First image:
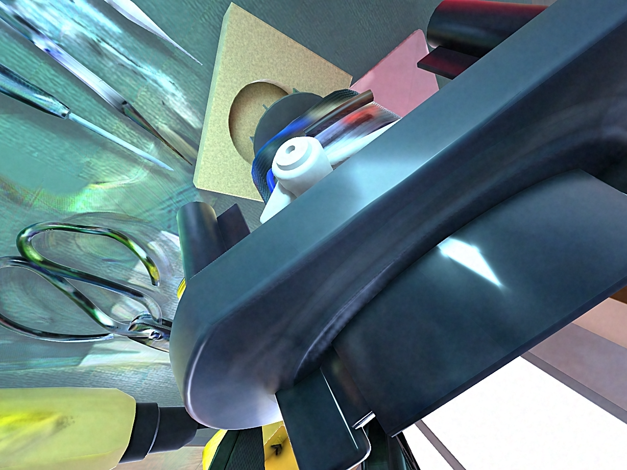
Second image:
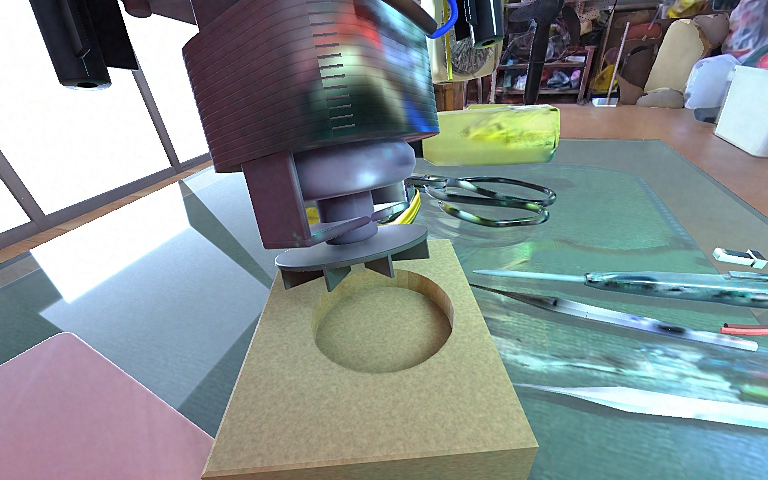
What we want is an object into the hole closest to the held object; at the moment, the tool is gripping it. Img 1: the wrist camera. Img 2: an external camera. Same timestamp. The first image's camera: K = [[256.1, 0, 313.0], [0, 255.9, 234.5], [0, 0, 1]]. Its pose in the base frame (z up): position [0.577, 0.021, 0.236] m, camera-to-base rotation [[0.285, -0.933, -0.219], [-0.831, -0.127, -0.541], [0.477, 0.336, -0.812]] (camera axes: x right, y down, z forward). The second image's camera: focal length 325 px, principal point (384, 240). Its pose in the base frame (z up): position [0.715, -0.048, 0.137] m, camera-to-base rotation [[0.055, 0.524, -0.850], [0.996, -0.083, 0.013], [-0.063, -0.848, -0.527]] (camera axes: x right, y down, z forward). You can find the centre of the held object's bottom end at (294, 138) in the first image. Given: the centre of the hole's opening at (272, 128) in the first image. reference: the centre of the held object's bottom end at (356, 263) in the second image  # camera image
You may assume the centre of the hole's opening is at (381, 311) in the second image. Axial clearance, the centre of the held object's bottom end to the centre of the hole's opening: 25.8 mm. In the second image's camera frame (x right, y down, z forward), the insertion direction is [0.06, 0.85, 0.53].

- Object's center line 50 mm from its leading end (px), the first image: (326, 172)
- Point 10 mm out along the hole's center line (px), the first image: (276, 128)
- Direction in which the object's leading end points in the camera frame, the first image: [-0.43, -0.65, 0.62]
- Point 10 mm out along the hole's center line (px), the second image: (380, 295)
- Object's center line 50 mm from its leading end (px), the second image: (332, 147)
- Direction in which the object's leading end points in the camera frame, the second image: [0.18, 0.96, 0.19]
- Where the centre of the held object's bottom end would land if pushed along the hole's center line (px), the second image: (362, 306)
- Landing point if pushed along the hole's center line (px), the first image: (281, 137)
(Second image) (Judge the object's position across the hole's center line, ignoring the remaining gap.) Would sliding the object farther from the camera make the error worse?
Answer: Yes
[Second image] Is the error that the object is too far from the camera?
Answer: Yes
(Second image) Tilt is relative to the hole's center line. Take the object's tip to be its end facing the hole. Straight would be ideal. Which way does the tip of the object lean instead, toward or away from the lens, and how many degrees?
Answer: Toward the lens, 21°
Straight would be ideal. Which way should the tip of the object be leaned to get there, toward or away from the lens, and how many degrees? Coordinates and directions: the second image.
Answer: Away from the lens, 21°
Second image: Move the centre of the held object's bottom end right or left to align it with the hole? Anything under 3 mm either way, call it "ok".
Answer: Right
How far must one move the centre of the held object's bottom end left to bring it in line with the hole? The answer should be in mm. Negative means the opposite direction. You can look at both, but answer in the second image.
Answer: -8.8
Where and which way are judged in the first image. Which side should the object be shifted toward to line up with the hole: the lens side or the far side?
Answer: the lens side
